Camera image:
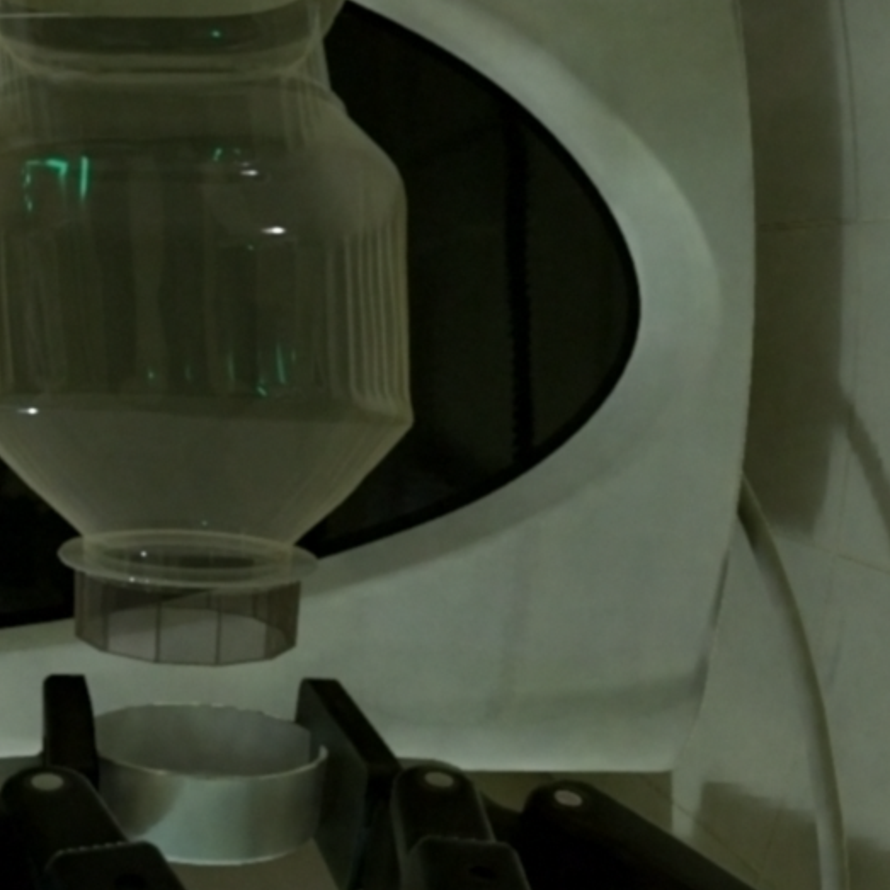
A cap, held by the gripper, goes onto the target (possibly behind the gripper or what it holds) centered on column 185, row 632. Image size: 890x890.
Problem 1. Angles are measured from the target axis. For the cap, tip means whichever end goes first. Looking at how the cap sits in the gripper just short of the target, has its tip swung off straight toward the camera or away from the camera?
Its tip has swung 4° away from the camera.
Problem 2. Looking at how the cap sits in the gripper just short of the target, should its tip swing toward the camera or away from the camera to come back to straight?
Its tip should swing 4° toward the camera.
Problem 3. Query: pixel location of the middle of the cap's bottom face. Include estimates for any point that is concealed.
(203, 736)
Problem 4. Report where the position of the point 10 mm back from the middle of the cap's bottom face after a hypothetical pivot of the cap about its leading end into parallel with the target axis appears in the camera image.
(199, 792)
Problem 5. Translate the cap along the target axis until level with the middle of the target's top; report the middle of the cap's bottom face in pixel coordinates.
(210, 632)
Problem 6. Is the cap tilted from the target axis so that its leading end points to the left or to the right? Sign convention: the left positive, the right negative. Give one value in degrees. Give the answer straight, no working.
0
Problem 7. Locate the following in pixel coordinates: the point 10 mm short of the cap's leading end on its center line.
(199, 794)
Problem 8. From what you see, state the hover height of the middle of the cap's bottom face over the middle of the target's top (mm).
17.2
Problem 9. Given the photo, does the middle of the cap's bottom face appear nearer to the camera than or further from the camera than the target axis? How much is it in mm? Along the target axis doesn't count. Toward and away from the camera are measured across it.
0.8 mm further
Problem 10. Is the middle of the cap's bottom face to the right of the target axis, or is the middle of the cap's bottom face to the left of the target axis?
Right
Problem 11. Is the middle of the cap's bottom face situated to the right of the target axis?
Yes
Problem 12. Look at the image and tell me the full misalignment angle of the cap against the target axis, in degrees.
4
